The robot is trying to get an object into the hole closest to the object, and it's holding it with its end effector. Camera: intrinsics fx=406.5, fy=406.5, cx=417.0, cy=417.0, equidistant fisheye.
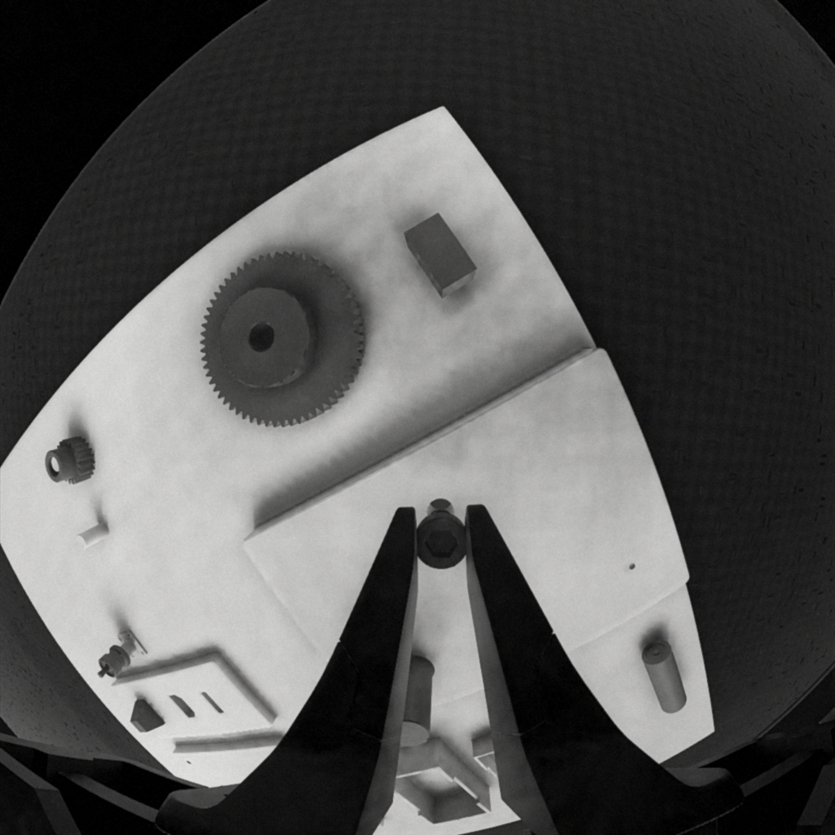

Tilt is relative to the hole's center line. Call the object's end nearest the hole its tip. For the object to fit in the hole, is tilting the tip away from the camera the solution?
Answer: No

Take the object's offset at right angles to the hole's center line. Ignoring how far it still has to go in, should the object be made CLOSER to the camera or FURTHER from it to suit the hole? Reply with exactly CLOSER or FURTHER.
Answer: FURTHER

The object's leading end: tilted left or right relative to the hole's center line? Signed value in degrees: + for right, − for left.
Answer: 0

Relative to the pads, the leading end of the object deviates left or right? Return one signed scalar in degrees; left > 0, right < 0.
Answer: -1

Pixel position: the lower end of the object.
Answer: [440, 522]

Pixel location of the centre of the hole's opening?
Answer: [440, 511]

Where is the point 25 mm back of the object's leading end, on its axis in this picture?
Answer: [441, 540]

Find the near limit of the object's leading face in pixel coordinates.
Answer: [440, 508]

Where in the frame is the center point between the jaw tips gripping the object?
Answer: [435, 516]

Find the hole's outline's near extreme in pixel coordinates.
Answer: [440, 498]

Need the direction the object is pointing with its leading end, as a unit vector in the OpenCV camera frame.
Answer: [0.05, 0.08, 1.00]

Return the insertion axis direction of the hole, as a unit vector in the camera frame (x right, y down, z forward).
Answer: [0.06, -0.13, 0.99]

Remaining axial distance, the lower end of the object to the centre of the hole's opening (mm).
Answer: 15.7 mm

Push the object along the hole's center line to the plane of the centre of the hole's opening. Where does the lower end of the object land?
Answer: [440, 505]

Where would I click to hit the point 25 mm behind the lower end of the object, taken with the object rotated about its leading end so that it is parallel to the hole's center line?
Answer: [440, 560]
